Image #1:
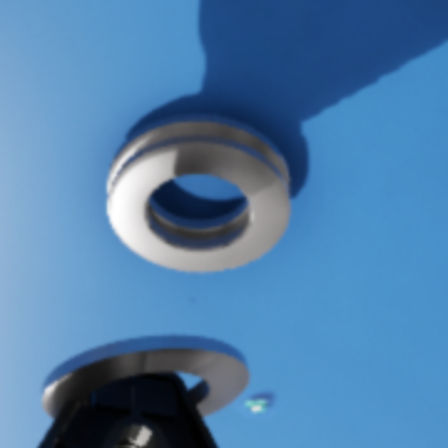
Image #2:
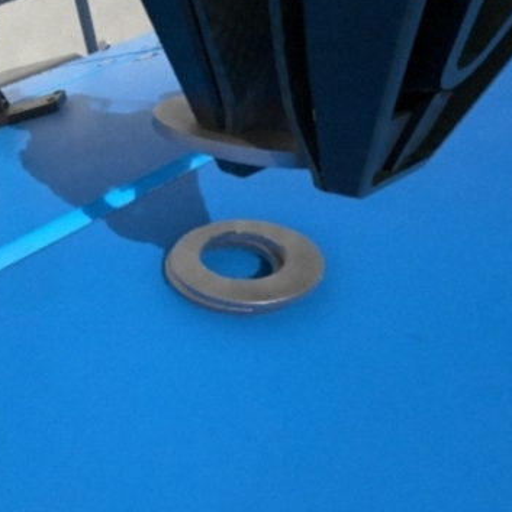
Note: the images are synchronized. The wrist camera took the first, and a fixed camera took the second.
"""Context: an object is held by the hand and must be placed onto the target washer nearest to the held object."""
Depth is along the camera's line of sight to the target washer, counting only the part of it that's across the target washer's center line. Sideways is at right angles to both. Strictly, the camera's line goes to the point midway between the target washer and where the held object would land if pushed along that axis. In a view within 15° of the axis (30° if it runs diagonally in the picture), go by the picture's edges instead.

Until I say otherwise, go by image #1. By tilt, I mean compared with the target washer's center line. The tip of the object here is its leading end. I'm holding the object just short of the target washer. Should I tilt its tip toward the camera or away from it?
Away from the camera.
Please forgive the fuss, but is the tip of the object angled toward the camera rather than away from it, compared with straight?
Yes
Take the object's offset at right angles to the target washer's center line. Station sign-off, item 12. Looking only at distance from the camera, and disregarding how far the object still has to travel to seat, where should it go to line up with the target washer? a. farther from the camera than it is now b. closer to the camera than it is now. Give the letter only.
b
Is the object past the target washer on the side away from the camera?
Yes
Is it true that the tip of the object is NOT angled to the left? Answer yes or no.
no
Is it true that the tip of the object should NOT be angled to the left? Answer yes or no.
yes
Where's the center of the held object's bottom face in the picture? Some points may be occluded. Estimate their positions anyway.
(144, 379)
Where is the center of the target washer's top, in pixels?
(198, 214)
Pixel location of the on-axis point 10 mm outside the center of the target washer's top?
(196, 259)
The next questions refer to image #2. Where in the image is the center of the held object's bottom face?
(246, 132)
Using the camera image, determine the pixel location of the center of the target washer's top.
(239, 253)
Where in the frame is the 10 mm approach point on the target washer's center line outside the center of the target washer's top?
(241, 216)
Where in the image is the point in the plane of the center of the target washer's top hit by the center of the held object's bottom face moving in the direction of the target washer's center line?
(239, 274)
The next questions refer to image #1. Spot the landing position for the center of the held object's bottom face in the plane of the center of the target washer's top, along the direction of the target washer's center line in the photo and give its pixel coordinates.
(157, 226)
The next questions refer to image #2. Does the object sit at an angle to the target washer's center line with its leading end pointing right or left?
Left
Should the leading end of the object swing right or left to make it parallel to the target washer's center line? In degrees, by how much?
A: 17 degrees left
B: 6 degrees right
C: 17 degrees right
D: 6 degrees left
C
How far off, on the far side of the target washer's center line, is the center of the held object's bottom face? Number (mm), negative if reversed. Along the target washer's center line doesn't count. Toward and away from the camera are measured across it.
-7.5
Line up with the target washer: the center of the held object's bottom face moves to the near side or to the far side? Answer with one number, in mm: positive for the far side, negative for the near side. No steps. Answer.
7.5
